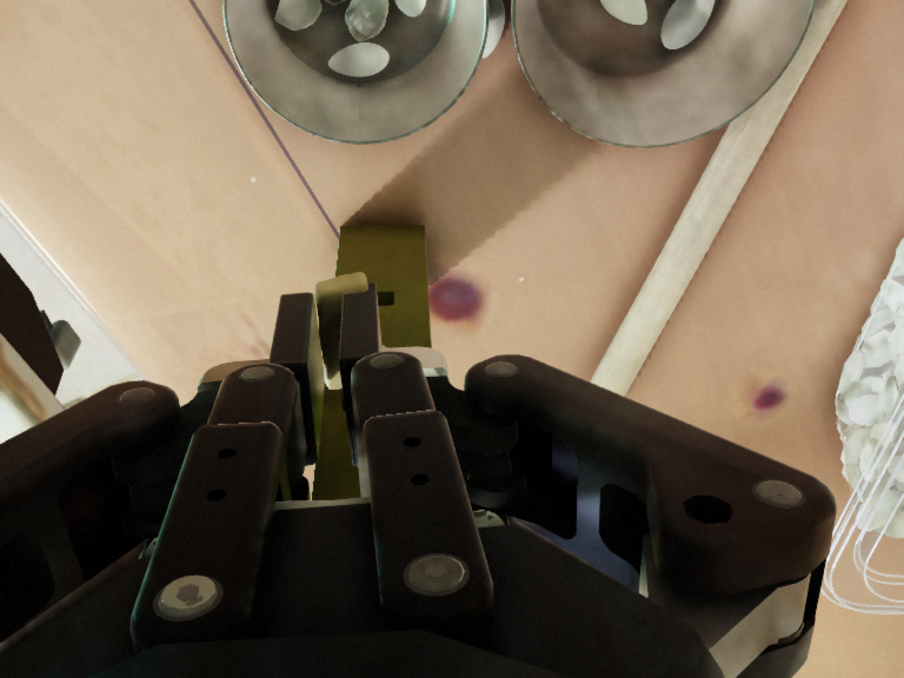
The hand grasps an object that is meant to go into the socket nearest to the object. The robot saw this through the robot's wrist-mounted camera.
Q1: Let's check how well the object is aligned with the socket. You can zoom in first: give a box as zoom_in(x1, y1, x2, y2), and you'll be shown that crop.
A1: zoom_in(240, 220, 470, 450)
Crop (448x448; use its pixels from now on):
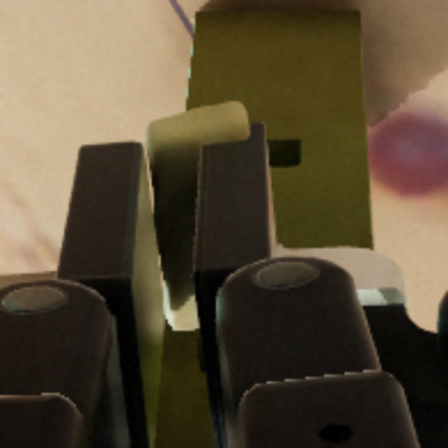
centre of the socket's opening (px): (248, 356)
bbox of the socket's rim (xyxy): [196, 336, 302, 375]
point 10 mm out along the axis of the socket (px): (246, 286)
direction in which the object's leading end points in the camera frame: [-0.01, 0.81, 0.59]
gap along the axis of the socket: 5 mm
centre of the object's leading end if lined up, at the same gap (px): (247, 319)
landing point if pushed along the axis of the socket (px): (212, 357)
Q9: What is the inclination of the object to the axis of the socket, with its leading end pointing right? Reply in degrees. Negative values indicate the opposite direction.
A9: 1
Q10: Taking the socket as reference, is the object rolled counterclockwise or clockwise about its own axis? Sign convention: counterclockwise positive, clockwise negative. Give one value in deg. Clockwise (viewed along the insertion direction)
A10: 9
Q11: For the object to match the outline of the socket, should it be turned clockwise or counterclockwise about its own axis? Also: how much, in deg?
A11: clockwise, 9°
